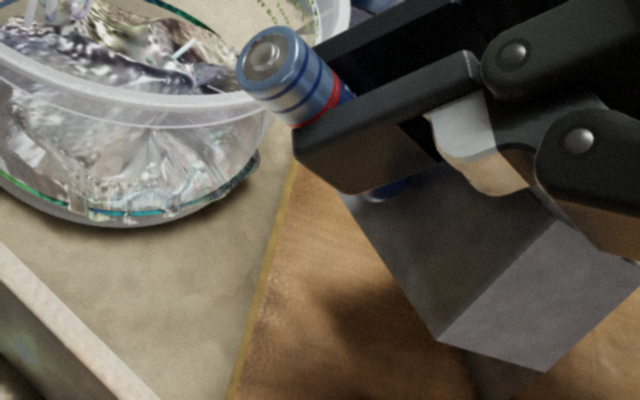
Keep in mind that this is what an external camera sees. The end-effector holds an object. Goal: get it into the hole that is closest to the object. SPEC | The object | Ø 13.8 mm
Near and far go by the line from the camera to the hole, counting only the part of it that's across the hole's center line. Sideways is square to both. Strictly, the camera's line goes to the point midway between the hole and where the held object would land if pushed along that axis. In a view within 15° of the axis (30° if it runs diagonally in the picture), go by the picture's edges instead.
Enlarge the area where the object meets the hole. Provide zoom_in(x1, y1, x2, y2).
zoom_in(180, 20, 470, 310)
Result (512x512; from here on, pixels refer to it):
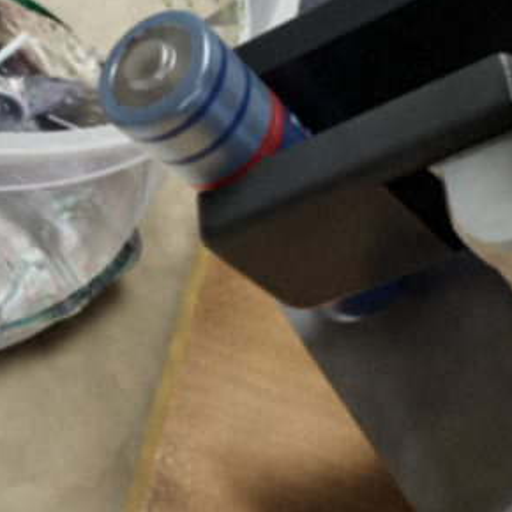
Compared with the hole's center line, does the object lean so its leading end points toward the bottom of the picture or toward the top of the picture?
Down
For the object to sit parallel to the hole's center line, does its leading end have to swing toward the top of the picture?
Yes
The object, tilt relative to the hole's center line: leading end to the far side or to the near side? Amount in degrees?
Far side, 8°
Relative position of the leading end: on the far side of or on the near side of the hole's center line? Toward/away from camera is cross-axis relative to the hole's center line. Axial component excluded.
Near side
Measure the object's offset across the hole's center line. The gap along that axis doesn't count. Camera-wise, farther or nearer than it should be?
Nearer
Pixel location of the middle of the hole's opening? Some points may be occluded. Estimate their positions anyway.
[356, 267]
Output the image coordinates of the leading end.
[367, 269]
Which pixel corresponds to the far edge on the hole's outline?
[322, 249]
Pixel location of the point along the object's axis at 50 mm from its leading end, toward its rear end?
[146, 62]
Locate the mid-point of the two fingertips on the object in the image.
[245, 193]
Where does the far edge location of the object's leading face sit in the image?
[330, 248]
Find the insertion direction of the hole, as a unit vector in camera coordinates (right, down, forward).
[0.68, 0.30, 0.67]
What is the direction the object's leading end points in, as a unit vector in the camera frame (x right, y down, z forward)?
[0.51, 0.38, 0.77]
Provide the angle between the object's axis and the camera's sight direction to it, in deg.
37°
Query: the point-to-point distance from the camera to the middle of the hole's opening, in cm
17.2 cm
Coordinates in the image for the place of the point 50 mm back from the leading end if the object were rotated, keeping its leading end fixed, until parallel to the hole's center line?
[68, 112]
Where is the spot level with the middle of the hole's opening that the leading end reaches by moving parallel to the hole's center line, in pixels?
[378, 275]
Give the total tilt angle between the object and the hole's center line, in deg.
12°
